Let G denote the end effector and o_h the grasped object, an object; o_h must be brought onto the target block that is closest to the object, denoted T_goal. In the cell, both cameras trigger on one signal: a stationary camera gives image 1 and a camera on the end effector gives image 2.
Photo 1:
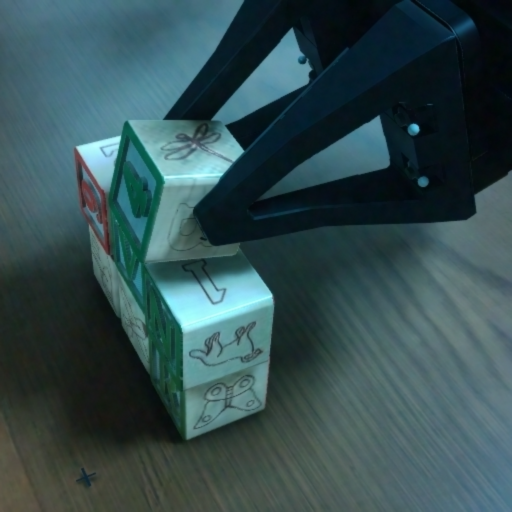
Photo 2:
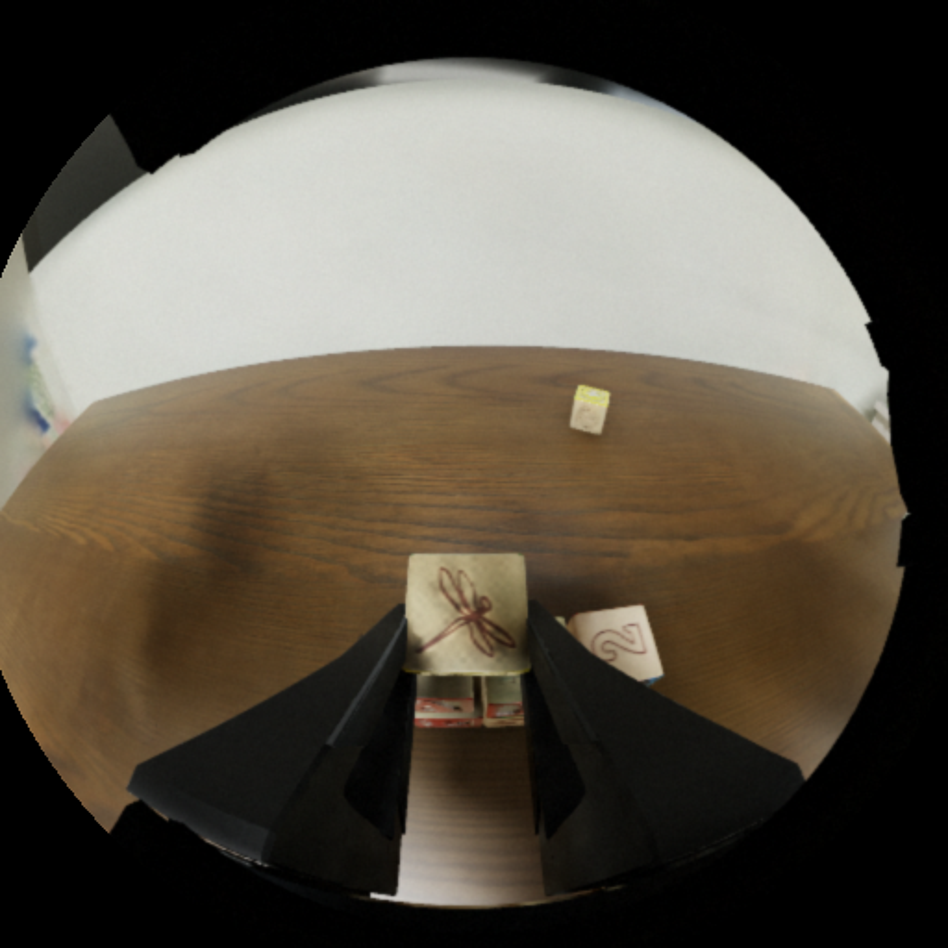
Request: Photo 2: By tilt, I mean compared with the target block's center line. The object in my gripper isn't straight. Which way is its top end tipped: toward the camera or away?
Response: Toward the camera.
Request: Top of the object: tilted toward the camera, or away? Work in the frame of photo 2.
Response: Toward
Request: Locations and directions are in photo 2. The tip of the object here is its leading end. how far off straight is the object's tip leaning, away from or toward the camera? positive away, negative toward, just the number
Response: +13°
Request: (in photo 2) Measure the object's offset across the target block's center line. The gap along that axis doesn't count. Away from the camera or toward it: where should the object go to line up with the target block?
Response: Toward it
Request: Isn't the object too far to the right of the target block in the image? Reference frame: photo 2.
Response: Yes
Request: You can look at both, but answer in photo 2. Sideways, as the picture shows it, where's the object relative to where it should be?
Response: Too far right
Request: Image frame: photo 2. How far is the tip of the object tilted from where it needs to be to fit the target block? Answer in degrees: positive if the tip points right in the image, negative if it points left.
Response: +4°
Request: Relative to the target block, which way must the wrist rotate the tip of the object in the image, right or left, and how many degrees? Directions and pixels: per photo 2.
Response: Left, 4 degrees
